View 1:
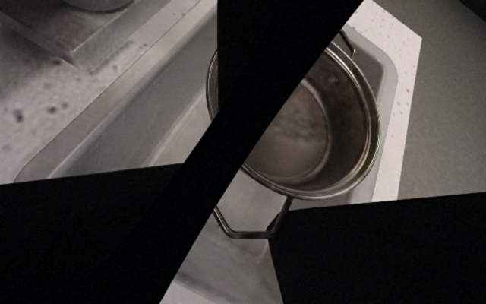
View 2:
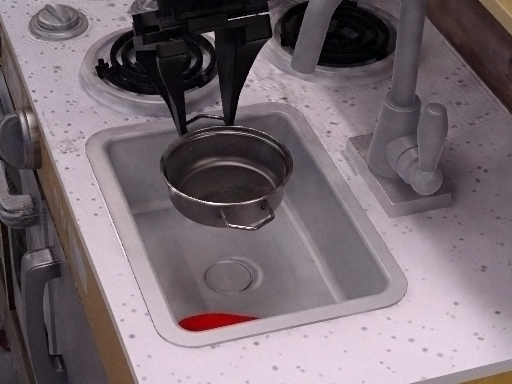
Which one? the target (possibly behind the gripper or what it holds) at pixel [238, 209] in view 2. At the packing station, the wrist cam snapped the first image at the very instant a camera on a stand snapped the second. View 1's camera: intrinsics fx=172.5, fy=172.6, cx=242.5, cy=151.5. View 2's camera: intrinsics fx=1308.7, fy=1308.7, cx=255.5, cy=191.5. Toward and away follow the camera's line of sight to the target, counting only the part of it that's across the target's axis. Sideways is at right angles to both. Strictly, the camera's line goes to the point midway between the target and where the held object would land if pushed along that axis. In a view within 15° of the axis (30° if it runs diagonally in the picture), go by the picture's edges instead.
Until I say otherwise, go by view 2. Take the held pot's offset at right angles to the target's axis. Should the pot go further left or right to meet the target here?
right

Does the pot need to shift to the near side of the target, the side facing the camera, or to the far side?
near
